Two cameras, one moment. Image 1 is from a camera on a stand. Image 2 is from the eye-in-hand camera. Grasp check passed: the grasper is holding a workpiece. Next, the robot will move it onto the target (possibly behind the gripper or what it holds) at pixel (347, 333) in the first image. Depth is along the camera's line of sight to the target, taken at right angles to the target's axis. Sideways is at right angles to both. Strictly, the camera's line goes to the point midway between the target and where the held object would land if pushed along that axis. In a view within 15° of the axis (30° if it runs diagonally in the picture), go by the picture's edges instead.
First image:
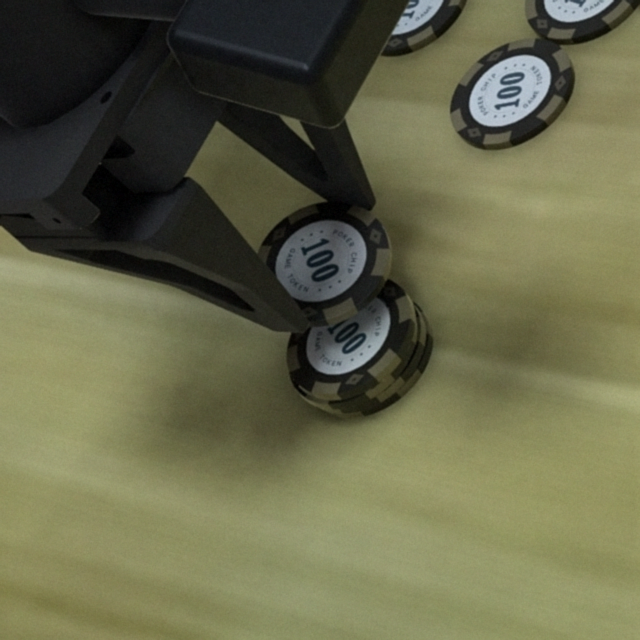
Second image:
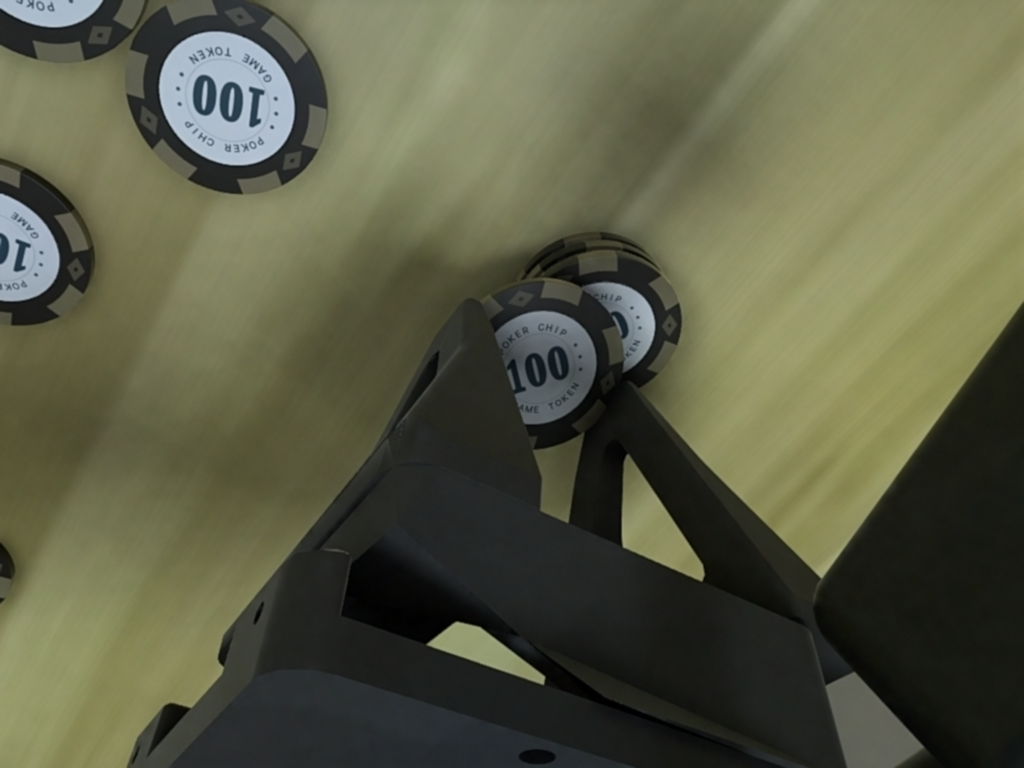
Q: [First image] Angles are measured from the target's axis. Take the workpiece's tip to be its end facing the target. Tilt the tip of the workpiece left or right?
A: Right
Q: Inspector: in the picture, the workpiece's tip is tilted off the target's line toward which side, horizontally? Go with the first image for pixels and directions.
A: Left
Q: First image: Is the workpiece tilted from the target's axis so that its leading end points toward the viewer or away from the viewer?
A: Away
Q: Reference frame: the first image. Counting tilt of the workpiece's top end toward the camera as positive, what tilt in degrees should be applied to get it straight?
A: -12°
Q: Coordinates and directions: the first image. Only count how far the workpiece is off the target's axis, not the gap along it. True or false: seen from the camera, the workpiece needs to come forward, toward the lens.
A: True
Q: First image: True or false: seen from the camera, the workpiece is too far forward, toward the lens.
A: False
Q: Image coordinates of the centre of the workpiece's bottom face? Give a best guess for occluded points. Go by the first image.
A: (324, 266)
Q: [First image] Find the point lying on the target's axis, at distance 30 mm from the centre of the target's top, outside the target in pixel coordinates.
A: (295, 274)
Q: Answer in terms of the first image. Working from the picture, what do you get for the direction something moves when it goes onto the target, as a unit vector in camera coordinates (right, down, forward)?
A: [0.49, 0.55, 0.68]
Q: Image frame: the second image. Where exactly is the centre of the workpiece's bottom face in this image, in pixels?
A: (535, 364)
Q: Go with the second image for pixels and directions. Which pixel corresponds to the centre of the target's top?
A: (599, 333)
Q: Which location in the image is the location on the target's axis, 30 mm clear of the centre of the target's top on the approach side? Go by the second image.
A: (625, 405)
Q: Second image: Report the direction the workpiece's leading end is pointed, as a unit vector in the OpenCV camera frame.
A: [-0.22, -0.36, 0.91]
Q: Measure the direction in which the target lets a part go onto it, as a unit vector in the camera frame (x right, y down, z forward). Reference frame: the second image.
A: [-0.09, -0.55, 0.83]
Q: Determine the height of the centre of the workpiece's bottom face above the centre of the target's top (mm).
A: 12 mm
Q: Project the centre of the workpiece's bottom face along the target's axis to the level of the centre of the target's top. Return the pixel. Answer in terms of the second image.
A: (529, 338)
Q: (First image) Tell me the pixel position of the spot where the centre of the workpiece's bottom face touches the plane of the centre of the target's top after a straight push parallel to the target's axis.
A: (343, 289)
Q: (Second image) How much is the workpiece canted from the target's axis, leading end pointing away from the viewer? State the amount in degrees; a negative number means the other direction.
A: 9
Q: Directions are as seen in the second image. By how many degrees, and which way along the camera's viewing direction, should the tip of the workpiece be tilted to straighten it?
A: 9° toward the camera
